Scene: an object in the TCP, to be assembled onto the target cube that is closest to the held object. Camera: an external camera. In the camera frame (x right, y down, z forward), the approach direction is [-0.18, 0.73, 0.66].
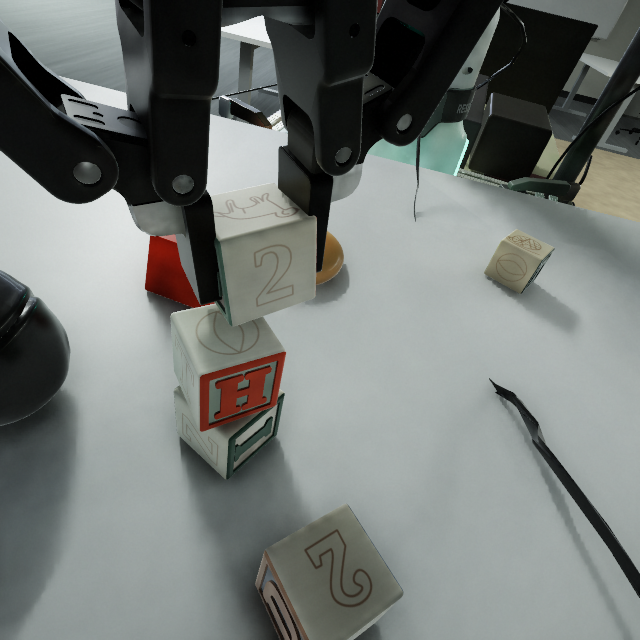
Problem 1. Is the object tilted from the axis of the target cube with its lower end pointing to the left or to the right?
right
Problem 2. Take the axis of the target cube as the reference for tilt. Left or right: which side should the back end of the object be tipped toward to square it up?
Right
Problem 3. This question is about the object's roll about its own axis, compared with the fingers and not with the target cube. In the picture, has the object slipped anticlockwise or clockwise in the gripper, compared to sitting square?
anticlockwise
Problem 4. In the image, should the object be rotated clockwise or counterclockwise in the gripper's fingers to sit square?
clockwise
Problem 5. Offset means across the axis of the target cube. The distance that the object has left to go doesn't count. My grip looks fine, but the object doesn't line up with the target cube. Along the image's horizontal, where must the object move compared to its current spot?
To the left of it.
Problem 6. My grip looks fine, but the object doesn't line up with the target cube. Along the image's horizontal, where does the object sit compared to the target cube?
To the right of it.
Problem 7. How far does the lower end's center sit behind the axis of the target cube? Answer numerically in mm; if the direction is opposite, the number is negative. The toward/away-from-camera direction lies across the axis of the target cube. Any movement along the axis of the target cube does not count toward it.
12.3
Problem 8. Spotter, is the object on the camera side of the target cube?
No
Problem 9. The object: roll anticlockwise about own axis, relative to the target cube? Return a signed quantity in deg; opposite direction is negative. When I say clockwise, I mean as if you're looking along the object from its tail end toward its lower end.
1
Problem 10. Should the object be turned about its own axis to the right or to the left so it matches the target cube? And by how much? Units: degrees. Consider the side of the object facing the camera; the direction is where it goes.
1° left
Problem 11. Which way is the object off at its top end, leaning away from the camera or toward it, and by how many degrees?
Away from the camera, 2°
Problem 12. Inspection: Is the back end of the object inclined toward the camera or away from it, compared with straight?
The back end is inclined 2° away from the camera.
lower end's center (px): (256, 289)
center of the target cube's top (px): (227, 331)
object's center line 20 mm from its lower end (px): (252, 238)
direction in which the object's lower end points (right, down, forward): [-0.02, 0.76, 0.65]
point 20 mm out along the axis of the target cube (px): (230, 284)
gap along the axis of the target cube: 8.9 mm
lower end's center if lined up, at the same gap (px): (229, 311)
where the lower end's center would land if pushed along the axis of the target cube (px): (254, 309)
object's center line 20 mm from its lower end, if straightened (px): (262, 240)
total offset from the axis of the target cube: 14.9 mm
